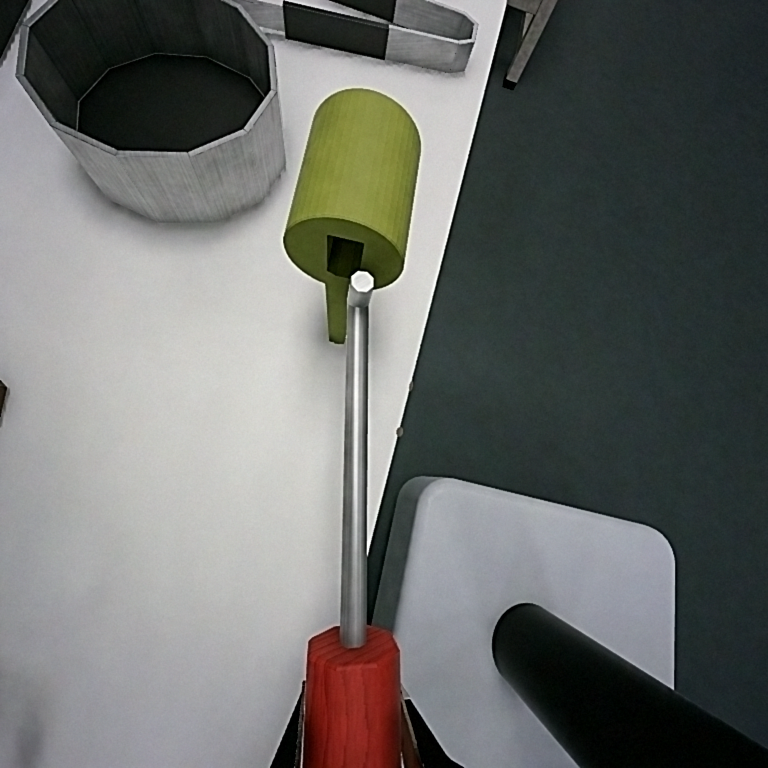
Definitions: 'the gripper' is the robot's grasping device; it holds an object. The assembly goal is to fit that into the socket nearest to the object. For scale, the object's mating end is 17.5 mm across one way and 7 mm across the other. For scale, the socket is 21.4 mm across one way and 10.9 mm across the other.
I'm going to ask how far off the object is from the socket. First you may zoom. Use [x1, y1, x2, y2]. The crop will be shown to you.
[110, 150, 480, 520]
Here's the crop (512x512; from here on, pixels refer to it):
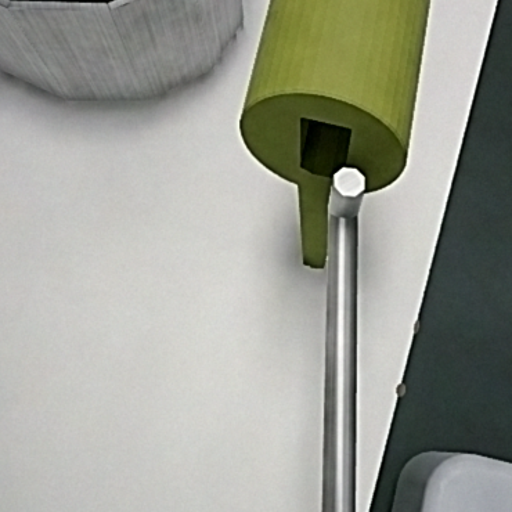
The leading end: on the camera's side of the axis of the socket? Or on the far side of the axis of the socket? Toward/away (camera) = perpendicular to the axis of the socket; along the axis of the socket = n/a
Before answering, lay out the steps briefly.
Leading end at (345, 187), socket at (323, 151)
Gap along the axis ≈ 5.7 mm
Pushed straight in, it lands at (349, 165)
Its miss has a component of 7.7 px away from the camera
Scale that way ≈ 2.38 px/mm
Offset = 7.7 / 2.38 = 3.2 mm
=> Far side
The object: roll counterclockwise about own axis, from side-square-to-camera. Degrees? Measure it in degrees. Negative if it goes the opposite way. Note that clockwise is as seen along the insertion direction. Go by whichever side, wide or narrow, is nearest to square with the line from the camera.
-5
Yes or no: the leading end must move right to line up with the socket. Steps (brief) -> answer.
Leading end at (345, 187), socket at (323, 151)
Gap along the axis ≈ 5.7 mm
Pushed straight in, it lands at (349, 165)
Its miss has a component of 27.6 px right
Scale that way ≈ 4.33 px/mm
Offset = 27.6 / 4.33 = 6.4 mm
=> No
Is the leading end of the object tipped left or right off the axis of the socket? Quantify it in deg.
9° left
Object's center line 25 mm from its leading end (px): (344, 288)
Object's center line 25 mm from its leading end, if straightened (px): (327, 286)
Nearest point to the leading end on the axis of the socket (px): (319, 173)
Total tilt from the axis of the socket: 9°
